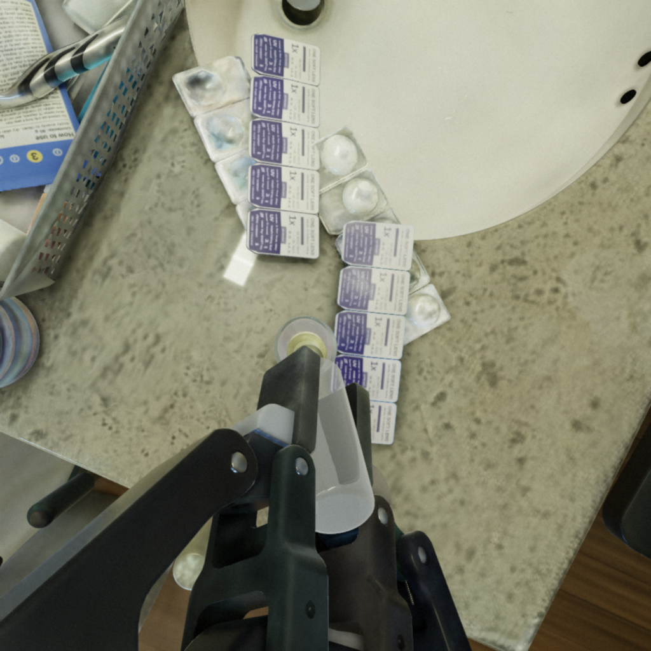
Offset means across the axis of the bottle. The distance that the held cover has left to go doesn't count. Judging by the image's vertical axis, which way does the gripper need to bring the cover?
Up
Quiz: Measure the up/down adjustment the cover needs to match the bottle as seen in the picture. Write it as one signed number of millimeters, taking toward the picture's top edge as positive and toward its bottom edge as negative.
+6.2 mm
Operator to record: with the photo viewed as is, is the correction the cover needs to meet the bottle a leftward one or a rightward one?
Leftward
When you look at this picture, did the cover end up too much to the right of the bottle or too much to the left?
right
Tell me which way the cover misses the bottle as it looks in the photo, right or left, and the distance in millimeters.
Right, 1.6 millimeters
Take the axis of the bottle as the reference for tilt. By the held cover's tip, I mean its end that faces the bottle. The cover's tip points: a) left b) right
a
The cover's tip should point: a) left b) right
b
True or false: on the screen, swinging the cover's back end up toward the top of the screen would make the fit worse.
False
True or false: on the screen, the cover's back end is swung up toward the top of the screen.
False
